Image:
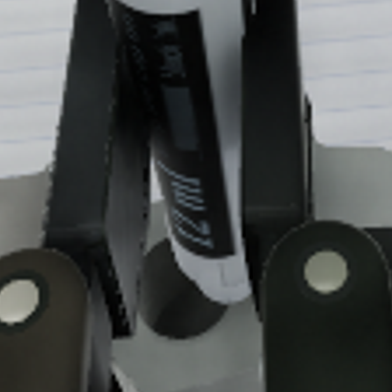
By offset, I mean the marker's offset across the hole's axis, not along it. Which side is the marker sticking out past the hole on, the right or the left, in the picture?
right
